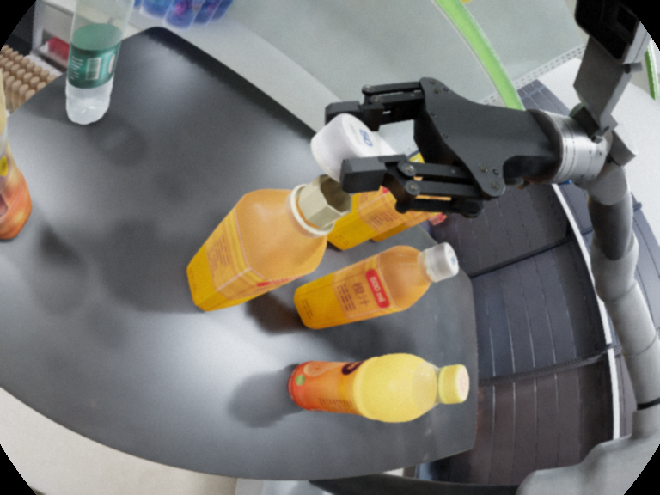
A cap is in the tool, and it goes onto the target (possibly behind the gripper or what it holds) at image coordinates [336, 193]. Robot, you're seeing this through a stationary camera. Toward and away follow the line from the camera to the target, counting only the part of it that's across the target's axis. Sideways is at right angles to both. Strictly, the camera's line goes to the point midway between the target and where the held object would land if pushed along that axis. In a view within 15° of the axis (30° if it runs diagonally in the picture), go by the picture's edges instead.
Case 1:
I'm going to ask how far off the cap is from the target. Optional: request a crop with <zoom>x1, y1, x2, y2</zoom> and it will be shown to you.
<zoom>260, 110, 390, 240</zoom>
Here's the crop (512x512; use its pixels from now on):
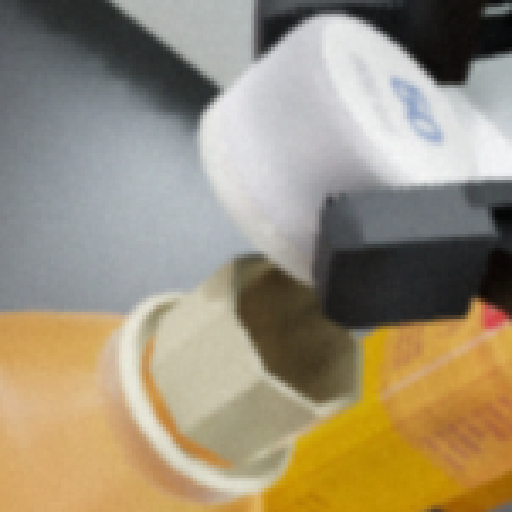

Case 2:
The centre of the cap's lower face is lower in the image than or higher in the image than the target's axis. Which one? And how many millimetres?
Higher, 15.8 mm

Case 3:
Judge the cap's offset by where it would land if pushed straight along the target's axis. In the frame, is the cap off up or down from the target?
up

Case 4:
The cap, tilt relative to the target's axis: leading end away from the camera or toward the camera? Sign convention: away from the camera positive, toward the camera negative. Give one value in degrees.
0
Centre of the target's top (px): [299, 329]
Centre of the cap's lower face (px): [292, 191]
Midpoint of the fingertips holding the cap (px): [284, 141]
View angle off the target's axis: 55 degrees
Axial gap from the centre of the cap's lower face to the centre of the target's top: 9.4 mm
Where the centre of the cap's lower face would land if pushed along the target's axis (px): [247, 227]
